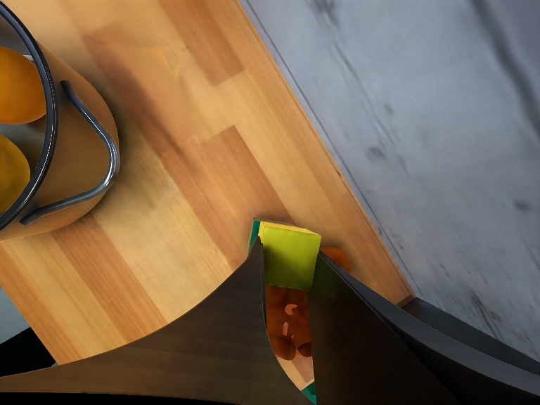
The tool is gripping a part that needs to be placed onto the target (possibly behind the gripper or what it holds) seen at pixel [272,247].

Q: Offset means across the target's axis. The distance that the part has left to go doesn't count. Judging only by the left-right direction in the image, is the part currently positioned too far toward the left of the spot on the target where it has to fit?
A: No
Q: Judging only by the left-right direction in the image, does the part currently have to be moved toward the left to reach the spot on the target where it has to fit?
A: Yes
